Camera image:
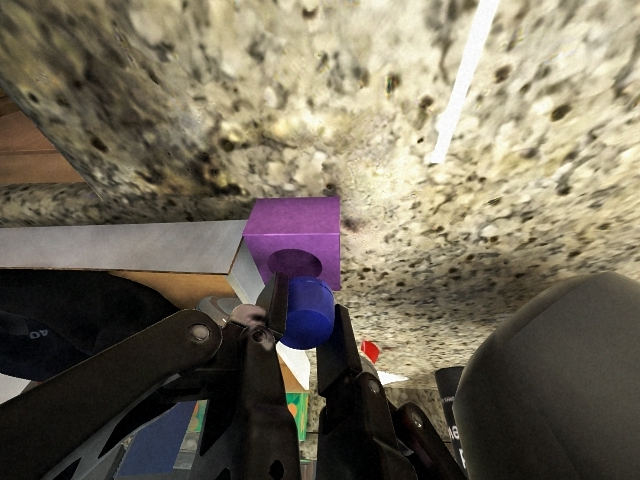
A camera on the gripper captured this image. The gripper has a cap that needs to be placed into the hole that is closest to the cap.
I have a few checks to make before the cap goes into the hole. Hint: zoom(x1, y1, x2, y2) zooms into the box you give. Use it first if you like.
zoom(220, 220, 350, 350)
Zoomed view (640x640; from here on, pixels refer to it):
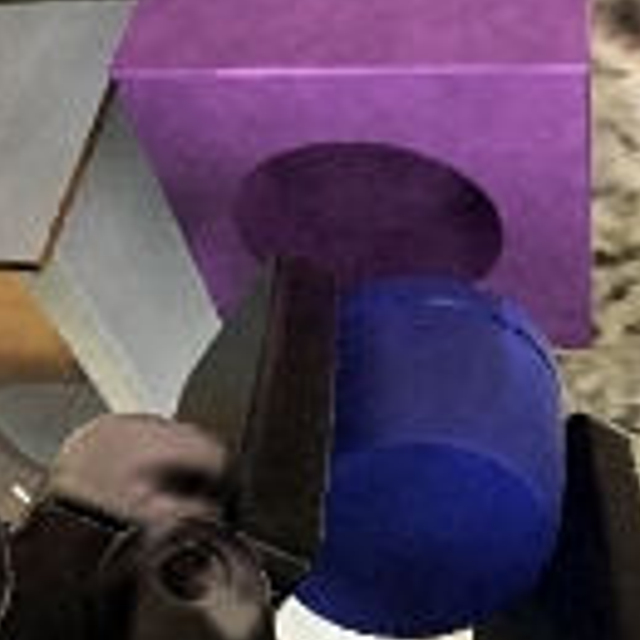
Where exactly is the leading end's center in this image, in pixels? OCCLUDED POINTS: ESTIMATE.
(414, 389)
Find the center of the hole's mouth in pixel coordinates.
(368, 231)
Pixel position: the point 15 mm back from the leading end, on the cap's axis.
(413, 492)
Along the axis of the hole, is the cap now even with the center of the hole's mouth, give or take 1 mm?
no
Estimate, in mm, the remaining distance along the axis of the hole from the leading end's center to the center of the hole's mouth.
19.6 mm
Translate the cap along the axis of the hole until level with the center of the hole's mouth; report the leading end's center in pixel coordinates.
(431, 244)
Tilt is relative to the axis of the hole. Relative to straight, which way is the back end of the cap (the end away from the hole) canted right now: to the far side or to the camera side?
Camera side
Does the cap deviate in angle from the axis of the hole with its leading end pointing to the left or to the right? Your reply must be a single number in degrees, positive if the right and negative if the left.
-3.4
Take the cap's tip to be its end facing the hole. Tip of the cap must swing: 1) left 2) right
2
